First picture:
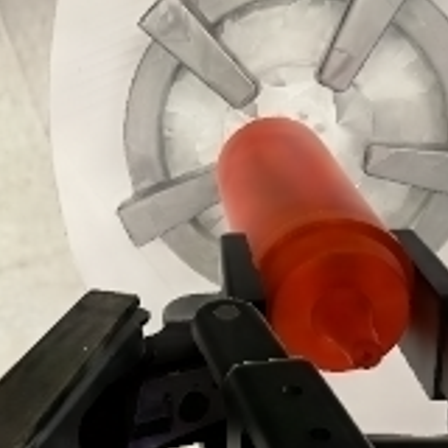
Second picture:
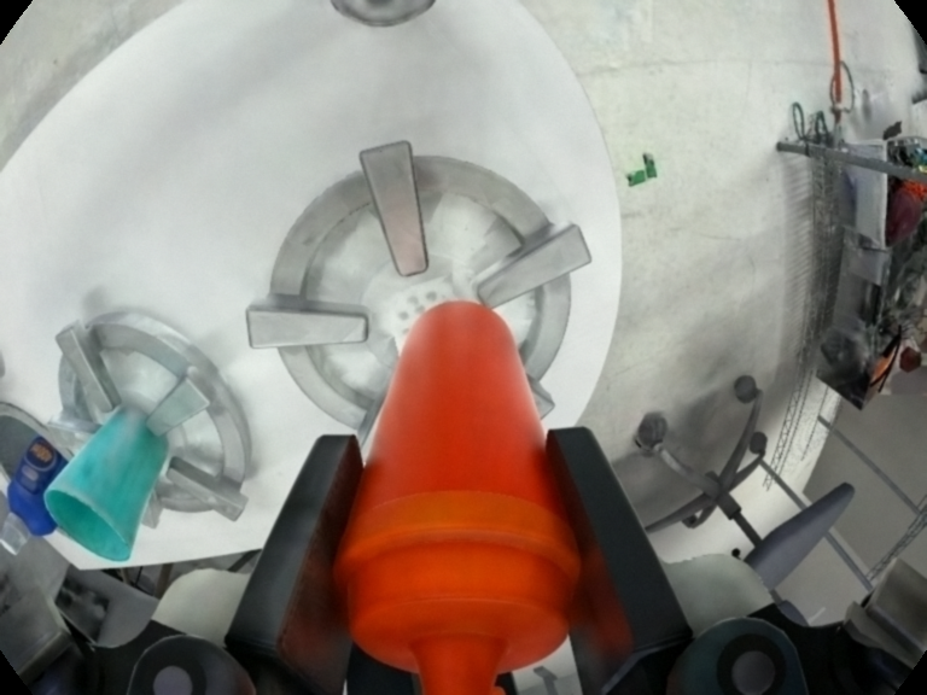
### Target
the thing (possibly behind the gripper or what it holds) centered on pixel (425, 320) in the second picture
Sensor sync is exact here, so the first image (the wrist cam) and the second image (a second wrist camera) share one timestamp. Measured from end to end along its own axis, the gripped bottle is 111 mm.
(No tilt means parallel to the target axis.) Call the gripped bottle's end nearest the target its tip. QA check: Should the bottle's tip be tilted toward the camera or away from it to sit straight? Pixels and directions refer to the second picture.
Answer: The tip should be tilted 6° toward the camera.

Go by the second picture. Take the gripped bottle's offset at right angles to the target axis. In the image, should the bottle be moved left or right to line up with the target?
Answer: Left

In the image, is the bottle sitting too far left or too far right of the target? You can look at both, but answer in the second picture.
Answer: Right

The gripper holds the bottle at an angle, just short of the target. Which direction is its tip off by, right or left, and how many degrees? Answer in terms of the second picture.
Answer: Right, 9 degrees

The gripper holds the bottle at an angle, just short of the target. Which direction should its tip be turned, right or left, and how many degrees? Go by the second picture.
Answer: Left, 9 degrees

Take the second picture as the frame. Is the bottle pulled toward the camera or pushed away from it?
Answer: pulled

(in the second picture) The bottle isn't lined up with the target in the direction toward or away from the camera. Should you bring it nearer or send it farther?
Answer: Farther

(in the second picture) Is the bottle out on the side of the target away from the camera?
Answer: No
